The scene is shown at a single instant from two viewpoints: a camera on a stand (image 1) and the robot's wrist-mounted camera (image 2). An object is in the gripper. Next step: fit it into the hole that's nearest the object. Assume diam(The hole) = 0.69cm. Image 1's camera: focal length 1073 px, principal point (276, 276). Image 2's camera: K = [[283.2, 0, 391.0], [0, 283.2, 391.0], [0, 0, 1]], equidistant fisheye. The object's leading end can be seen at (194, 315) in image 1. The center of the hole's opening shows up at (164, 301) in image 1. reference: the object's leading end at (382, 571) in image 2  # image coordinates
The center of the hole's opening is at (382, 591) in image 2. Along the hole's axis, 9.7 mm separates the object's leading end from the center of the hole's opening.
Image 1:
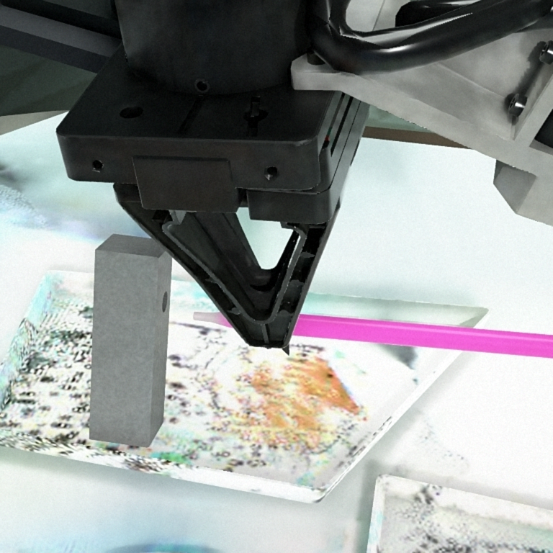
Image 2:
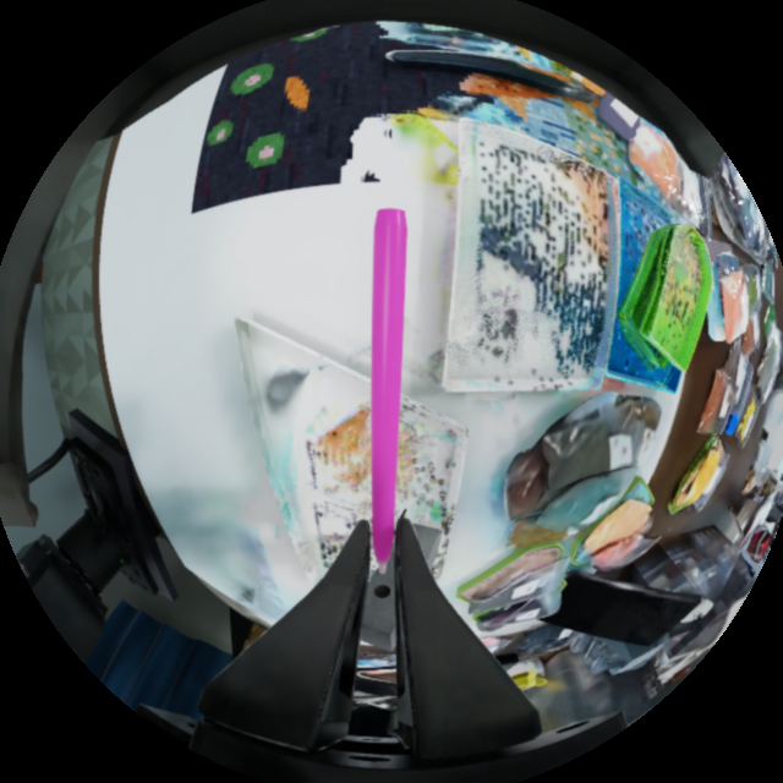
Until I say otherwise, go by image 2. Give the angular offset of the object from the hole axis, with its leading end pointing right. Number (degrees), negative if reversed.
-2.5

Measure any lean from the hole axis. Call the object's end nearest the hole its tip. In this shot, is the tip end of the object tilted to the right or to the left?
It's tilted to the left.

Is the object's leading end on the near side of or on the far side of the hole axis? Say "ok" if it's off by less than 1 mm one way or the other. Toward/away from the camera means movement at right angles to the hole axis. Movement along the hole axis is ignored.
Far side

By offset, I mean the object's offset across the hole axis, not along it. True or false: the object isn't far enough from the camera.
False

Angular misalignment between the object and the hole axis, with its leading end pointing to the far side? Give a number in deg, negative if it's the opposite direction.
6.5

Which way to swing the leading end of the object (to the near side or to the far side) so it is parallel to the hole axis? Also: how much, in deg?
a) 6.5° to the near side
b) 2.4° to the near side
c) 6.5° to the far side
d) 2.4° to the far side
a

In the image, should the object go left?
Yes

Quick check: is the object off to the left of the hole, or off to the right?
It's off to the right.

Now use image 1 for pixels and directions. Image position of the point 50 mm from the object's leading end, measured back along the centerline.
(345, 328)

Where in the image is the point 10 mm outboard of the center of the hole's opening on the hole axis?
(194, 305)

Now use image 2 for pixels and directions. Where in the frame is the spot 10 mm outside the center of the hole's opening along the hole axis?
(381, 578)

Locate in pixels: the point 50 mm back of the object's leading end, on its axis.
(383, 484)

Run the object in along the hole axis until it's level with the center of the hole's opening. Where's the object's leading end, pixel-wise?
(383, 583)

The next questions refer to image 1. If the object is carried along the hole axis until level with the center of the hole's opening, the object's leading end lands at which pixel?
(165, 312)

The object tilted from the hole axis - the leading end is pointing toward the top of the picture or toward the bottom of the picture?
Down

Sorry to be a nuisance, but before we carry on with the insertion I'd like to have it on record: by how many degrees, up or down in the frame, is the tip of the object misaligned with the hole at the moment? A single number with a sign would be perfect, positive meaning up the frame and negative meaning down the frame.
-2.4°
